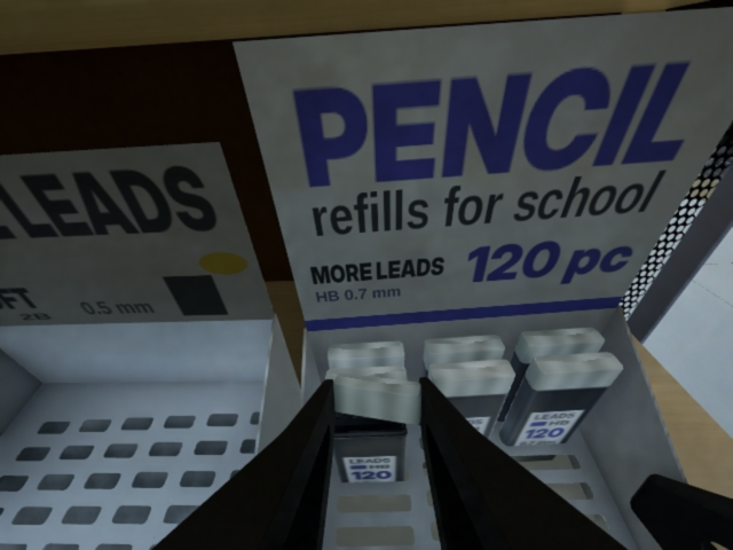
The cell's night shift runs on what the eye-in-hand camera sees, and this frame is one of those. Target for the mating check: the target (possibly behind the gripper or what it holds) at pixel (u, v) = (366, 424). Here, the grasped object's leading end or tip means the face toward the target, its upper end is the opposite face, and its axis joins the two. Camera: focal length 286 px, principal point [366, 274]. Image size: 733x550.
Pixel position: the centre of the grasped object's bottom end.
[376, 411]
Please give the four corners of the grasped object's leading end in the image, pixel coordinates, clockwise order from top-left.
[340, 398], [421, 410], [419, 426], [332, 412]
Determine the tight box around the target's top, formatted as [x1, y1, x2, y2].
[328, 414, 404, 433]
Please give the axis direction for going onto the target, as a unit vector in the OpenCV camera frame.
[0.05, 0.81, 0.59]
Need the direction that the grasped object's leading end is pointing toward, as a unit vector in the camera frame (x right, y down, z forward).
[0.04, 0.97, 0.22]
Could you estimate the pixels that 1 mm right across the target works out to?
2.5
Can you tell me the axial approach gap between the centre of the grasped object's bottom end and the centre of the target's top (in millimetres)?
12
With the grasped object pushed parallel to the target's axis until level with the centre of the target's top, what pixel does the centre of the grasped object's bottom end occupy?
[377, 427]
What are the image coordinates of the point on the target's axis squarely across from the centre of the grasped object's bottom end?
[365, 407]
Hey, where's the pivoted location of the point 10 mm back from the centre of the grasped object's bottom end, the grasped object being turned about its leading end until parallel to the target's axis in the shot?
[376, 396]
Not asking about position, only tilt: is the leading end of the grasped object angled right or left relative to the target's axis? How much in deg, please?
2° left
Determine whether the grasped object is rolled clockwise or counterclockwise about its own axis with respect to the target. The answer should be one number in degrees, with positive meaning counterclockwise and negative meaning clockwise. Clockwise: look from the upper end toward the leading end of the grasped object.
-15
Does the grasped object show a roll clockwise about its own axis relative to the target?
Yes
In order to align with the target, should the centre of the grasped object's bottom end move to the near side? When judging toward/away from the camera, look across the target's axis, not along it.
No
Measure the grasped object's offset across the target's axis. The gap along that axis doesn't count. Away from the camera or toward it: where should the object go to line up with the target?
Away from it
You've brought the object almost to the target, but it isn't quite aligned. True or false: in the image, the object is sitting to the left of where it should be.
False
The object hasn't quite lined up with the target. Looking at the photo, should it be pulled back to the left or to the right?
It should be pulled back to the left.
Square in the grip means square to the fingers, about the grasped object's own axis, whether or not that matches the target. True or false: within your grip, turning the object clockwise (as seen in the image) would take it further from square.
True
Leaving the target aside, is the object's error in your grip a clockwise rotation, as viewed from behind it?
Yes
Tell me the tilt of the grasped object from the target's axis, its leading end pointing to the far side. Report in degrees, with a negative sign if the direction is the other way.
-23
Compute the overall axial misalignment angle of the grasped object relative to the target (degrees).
23
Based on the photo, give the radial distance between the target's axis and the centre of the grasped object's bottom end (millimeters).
5
